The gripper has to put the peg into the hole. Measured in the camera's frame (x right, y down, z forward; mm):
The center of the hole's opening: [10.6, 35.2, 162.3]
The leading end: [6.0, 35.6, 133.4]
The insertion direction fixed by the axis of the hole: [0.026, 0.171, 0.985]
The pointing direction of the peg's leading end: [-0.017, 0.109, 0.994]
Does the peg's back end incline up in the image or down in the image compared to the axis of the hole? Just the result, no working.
Down

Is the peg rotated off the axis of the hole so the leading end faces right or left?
Left

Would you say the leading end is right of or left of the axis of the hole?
Left

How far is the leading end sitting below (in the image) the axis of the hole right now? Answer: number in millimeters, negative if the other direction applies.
+5.3
